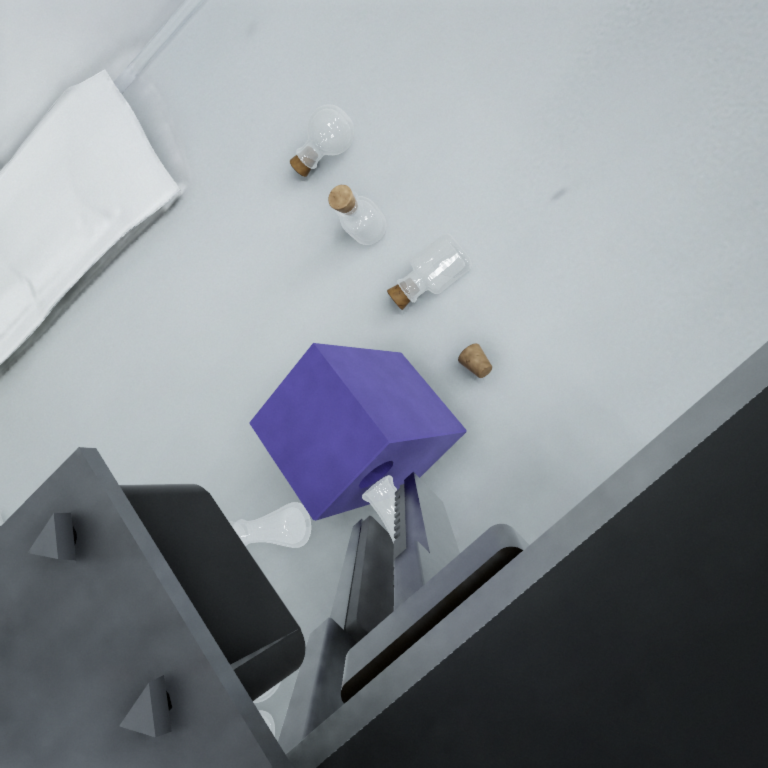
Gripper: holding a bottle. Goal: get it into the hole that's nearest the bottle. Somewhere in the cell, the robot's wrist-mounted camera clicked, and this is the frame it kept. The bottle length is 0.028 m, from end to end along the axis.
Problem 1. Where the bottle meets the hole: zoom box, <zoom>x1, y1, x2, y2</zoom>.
<zoom>320, 430, 420, 530</zoom>
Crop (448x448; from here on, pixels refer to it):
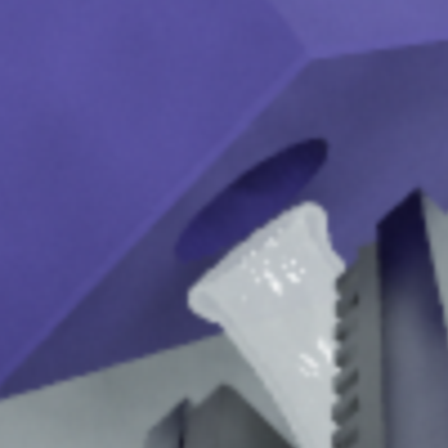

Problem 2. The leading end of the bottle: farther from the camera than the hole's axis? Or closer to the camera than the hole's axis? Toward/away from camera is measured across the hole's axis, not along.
farther

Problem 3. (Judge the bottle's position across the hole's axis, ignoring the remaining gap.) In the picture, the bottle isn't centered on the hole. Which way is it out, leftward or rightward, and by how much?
Leftward, 2 mm

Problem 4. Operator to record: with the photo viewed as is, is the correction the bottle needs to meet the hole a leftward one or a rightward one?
Rightward

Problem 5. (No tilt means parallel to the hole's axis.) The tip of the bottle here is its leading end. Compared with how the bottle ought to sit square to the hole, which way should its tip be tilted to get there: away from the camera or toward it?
Away from the camera

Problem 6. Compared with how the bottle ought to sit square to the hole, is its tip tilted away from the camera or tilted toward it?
Toward it
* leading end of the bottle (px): (248, 247)
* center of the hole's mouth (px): (251, 200)
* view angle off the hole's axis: 75°
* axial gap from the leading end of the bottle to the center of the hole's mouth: 1 mm
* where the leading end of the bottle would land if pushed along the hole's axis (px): (236, 229)
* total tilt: 7°
